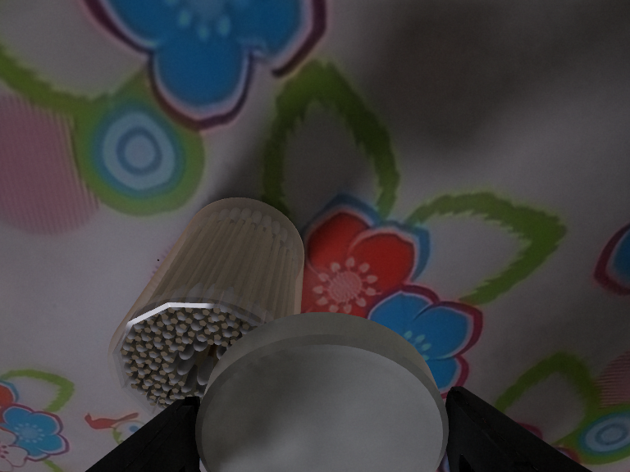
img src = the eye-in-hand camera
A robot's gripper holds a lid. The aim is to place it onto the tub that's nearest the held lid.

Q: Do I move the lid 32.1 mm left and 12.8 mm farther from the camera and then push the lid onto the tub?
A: Not yet. Swing the lid's back end 5 degrees farther from the camera, pivoting on its leading end. Then make that move, and slide it straight on.
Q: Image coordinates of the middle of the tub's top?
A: (202, 374)
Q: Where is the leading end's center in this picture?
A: (322, 411)
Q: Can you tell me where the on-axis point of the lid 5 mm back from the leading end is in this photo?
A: (322, 428)
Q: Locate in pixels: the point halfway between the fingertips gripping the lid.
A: (321, 415)
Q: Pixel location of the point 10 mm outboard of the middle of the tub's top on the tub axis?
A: (192, 402)
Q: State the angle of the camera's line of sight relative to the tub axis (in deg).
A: 48
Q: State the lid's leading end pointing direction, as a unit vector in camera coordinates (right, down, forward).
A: [-0.02, -0.36, 0.93]
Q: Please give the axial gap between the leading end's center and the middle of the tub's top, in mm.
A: 18.0
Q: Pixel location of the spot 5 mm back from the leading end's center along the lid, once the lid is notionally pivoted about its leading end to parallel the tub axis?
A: (322, 430)
